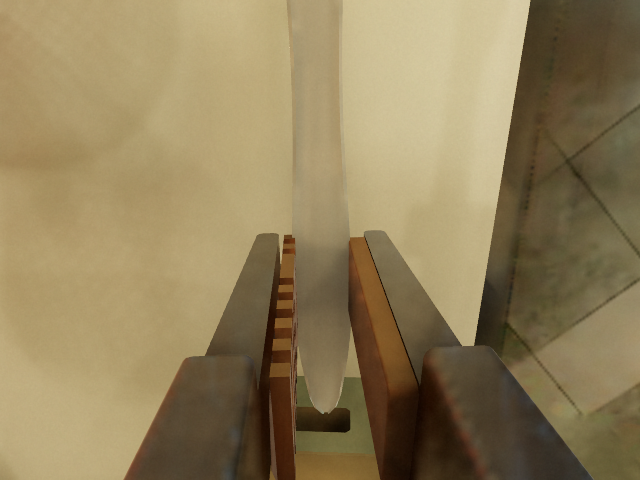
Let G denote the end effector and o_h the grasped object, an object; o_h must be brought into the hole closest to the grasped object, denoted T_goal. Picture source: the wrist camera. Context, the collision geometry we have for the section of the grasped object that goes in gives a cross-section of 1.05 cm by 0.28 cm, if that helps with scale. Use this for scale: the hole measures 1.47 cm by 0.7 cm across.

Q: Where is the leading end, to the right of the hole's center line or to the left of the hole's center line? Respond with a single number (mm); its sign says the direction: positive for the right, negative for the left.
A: +2

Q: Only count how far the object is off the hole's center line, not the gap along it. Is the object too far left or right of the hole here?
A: right

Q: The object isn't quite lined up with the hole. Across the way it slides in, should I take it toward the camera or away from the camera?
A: away

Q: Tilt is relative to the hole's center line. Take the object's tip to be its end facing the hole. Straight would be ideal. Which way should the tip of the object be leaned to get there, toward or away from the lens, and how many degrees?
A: Away from the lens, 5°

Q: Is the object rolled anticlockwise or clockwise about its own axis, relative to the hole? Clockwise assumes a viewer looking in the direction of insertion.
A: Anticlockwise

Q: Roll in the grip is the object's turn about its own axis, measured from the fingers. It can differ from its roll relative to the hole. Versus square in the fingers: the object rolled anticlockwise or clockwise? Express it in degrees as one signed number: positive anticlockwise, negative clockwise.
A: +2

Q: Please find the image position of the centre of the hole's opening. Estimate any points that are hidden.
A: (317, 418)

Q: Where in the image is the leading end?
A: (325, 409)

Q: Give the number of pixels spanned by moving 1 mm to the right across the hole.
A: 4.4

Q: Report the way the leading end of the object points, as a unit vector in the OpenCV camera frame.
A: [0.03, 0.95, 0.30]

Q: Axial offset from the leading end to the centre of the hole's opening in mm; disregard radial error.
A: 7 mm

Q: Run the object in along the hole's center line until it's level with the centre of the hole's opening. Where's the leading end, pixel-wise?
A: (326, 435)

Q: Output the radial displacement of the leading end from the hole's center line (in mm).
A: 5
